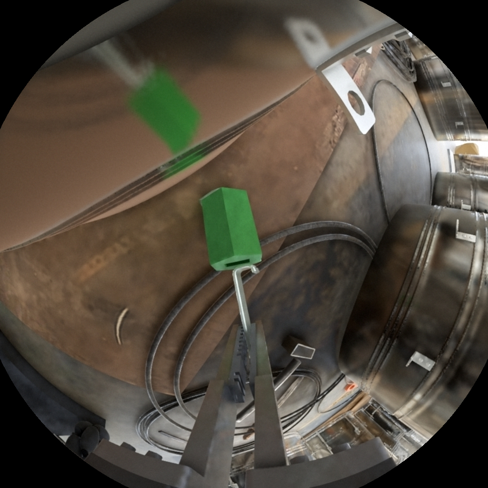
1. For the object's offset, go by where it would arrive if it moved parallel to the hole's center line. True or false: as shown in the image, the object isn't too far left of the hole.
True
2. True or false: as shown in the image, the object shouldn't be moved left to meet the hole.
False
